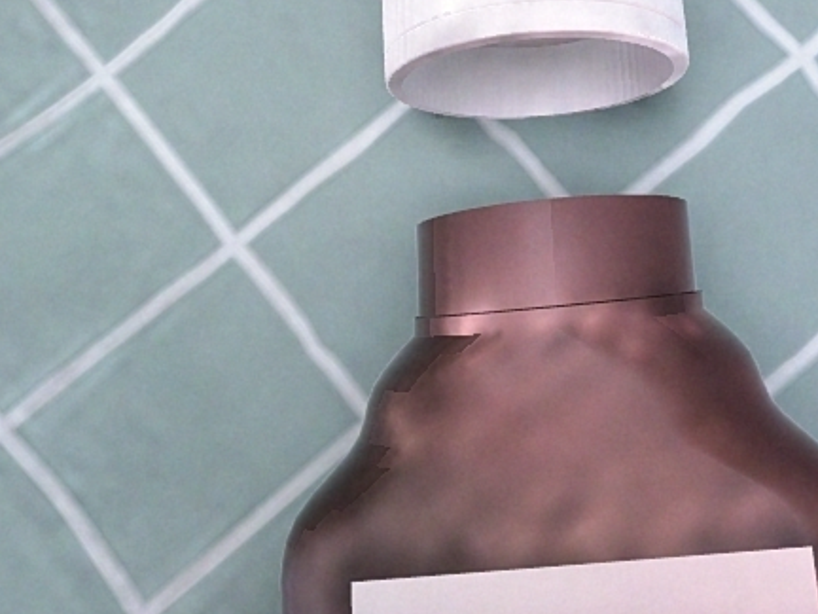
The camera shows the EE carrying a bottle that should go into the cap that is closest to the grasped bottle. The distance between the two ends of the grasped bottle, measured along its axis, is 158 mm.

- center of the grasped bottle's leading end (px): (552, 218)
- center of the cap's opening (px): (539, 84)
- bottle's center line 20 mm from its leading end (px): (565, 370)
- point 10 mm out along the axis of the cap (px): (544, 156)
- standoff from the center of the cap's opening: 18.5 mm
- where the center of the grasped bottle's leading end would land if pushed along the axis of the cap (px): (541, 84)

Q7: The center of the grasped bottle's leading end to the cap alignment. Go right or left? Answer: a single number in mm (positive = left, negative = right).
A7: 0.3

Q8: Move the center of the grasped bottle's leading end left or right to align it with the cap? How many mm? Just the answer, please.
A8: 0.3 mm left

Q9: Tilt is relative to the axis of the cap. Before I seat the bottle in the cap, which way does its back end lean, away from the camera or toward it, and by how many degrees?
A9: Toward the camera, by 5 degrees.
